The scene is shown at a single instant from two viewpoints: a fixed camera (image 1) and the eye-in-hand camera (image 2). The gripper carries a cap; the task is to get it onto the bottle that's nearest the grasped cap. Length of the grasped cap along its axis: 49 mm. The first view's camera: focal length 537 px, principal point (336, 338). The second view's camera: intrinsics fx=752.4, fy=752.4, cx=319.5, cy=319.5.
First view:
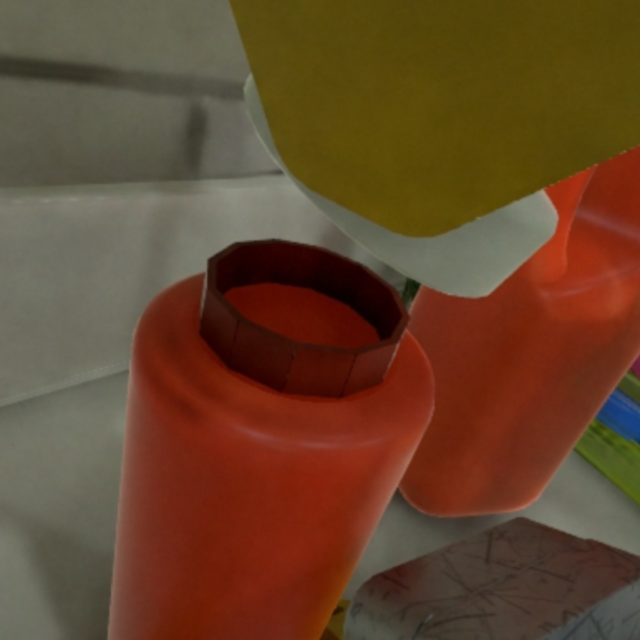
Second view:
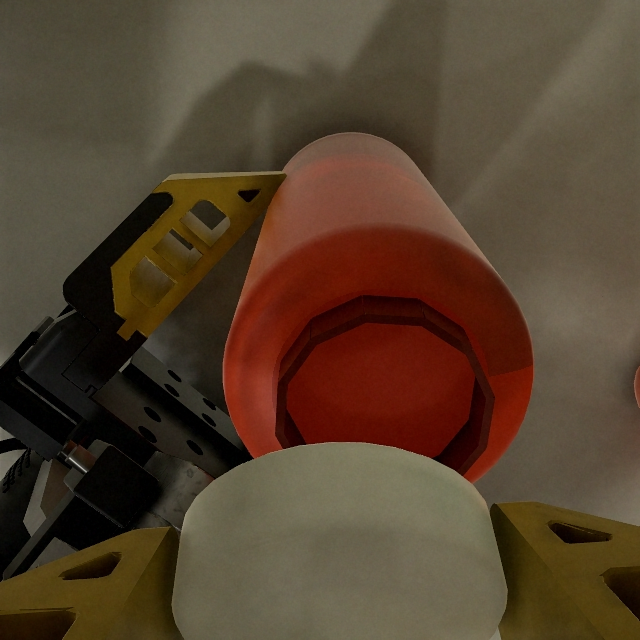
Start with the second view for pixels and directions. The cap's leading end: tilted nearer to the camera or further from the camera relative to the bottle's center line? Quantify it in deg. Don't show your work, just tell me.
21 degrees nearer

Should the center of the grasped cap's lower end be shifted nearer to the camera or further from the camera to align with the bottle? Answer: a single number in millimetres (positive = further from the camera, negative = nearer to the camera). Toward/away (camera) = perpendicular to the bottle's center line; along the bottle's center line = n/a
-5

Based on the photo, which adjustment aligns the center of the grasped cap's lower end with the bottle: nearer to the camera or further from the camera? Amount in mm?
5 mm nearer
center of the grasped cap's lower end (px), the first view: (375, 187)
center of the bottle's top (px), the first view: (310, 288)
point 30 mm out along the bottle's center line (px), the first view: (363, 100)
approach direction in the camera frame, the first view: [-0.27, 0.80, 0.54]
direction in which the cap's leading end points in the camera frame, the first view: [-0.58, 0.63, 0.51]
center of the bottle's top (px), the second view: (383, 415)
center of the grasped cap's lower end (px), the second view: (336, 534)
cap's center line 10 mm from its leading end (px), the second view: (339, 606)
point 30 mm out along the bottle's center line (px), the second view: (401, 534)
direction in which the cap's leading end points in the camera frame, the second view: [-0.02, -0.66, 0.75]
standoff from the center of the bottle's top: 22 mm
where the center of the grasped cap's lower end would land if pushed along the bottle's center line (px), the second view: (334, 450)
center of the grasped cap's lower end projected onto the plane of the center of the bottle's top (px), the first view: (331, 323)

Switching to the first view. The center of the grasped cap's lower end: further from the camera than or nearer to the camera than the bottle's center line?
nearer

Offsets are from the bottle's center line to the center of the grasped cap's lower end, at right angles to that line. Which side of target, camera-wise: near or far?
Near.
